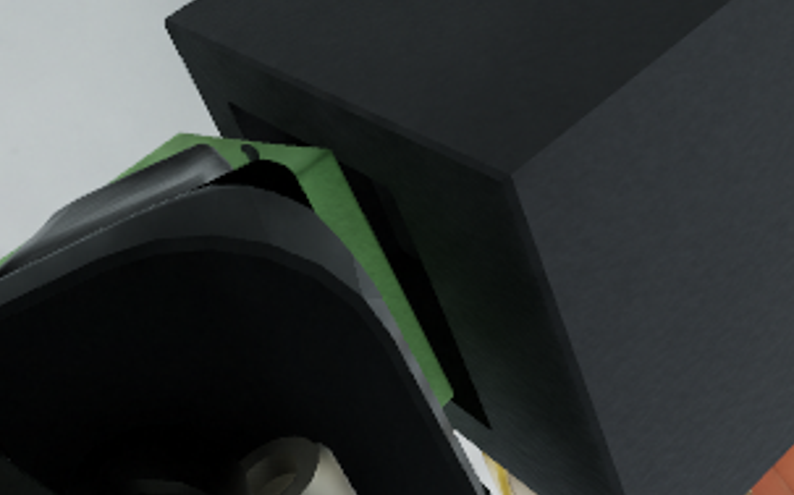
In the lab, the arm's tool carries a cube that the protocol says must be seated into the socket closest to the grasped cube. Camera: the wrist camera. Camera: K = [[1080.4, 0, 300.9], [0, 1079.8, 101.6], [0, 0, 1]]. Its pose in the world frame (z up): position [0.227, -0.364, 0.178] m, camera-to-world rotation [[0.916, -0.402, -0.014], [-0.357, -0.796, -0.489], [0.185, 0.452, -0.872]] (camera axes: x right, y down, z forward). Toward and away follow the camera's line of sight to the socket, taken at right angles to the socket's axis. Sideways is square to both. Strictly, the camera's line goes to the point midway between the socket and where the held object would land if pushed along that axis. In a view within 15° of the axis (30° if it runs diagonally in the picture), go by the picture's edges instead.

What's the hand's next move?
Swing the cube's tail end 3.5° toward the top of the picture and 8.4° away from the viewer, pivoting on its leading end. Roll it 9.5° clockwise, as seen from its tail end. Shift the cube 0.4 cm toward the bottom of the picture. Then push it straight in.

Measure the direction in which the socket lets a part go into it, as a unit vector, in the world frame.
[0.92, 0.00, -0.38]

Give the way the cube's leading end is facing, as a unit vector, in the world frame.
[0.85, -0.04, -0.52]

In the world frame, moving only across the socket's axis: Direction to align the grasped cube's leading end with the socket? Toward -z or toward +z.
+z

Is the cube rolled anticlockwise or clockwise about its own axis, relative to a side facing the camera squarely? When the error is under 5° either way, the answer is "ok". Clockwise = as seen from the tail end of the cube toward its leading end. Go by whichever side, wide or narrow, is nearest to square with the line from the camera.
Clockwise

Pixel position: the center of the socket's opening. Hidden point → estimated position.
[353, 259]

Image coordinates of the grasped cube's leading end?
[312, 254]

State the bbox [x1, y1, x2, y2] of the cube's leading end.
[179, 128, 462, 395]

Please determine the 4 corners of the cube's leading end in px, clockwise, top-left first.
[179, 128], [333, 144], [462, 395], [296, 334]

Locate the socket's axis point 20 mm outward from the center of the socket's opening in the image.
[225, 359]

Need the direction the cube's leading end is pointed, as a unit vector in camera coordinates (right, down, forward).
[0.70, -0.54, 0.46]

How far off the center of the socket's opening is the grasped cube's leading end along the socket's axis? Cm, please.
0.4 cm
